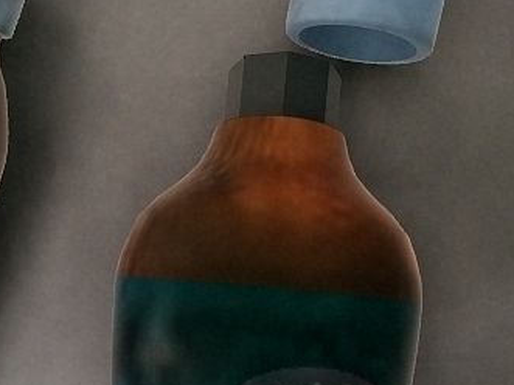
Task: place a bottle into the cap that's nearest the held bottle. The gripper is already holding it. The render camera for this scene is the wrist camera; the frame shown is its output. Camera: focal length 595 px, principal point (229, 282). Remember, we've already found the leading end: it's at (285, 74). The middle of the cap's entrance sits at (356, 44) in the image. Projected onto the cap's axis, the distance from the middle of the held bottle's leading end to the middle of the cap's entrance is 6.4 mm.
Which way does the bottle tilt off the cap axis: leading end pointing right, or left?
left
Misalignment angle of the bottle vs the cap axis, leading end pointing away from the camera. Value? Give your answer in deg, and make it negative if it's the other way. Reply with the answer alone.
9.9
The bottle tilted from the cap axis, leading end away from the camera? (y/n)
yes
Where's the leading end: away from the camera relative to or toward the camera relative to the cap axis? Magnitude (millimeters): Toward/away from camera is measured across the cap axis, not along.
away, 8.3 mm
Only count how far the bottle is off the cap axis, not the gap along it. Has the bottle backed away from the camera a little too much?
Yes
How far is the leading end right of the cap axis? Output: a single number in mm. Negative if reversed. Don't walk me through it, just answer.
-13.4
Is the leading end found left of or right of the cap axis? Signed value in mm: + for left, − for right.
13.4
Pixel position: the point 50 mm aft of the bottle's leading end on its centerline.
(264, 303)
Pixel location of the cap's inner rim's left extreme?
(298, 34)
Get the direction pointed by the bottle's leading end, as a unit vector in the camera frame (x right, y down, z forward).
[0.09, -1.00, 0.04]
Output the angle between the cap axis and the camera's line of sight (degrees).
75.0 degrees
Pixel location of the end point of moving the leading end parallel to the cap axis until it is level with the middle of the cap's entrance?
(290, 44)
